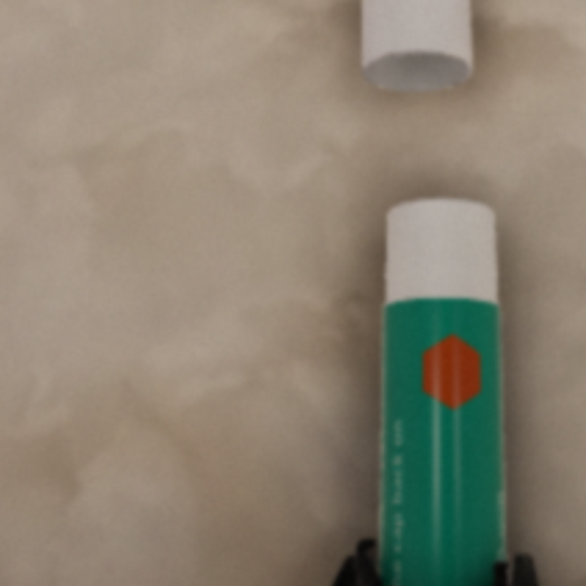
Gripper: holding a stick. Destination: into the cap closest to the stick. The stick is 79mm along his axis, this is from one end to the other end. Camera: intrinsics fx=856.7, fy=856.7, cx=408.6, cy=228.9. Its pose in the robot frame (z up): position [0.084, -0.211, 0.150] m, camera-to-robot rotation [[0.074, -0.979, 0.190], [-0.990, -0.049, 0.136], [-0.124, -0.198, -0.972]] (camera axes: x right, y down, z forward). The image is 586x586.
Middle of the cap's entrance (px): (417, 72)
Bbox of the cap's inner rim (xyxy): [364, 51, 468, 90]
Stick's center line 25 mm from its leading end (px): (441, 364)
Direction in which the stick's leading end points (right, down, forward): [0.01, -0.96, 0.27]
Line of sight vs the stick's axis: 73°
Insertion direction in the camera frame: [-0.01, -0.98, 0.20]
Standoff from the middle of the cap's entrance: 25.8 mm
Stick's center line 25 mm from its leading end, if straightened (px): (444, 365)
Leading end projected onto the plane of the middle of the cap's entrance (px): (438, 67)

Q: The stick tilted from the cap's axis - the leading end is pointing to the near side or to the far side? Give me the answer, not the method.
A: Far side

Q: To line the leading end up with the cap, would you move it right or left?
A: Left

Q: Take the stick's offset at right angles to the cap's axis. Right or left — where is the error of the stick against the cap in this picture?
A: Right

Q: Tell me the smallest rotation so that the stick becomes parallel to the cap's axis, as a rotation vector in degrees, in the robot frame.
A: [0, -4, 0]

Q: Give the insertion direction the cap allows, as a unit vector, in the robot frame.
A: [1.00, 0.09, 0.00]

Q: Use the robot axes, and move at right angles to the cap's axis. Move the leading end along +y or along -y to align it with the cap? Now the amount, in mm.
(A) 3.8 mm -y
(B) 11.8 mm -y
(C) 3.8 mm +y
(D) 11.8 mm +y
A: C

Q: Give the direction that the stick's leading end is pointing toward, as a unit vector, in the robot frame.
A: [0.99, 0.08, -0.07]
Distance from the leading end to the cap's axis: 4.1 mm
